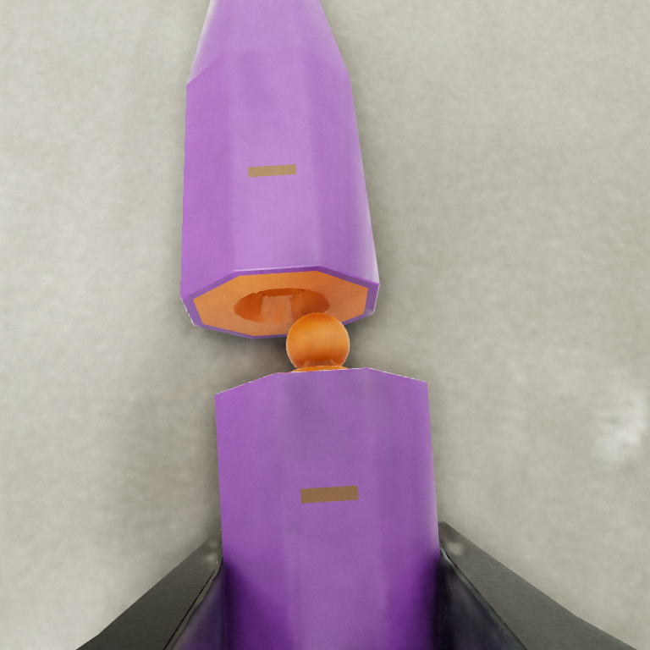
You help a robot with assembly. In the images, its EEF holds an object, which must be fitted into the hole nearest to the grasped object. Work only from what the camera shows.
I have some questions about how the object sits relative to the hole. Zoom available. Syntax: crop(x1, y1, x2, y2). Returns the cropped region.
crop(70, 160, 440, 530)
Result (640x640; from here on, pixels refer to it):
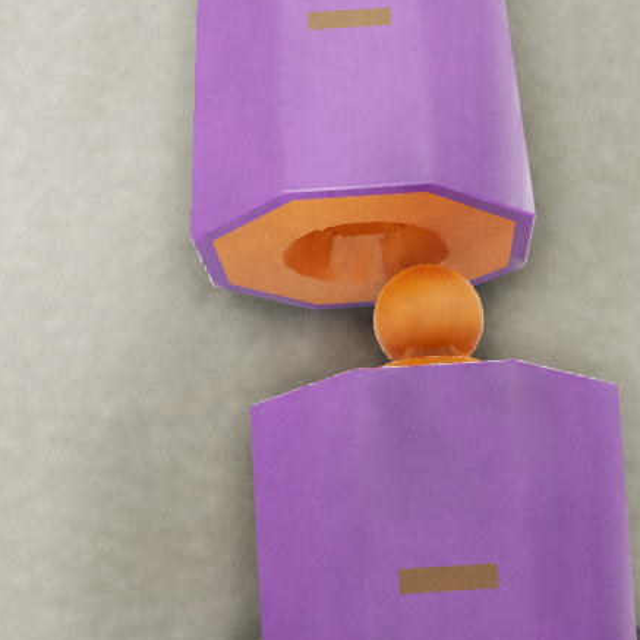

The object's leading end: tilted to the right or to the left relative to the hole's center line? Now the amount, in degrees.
1 degree right
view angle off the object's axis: 70 degrees

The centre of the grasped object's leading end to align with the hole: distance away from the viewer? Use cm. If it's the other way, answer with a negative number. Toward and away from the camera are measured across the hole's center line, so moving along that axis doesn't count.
0.23

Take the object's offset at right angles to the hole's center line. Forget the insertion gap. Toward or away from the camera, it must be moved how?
Away from the camera
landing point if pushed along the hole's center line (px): (423,241)
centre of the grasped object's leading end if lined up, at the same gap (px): (368,279)
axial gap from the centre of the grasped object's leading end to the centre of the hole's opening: 0.29 cm
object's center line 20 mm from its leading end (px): (437,463)
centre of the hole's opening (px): (367,252)
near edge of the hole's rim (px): (363,222)
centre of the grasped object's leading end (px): (425,268)
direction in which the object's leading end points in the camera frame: [-0.06, -0.94, 0.33]
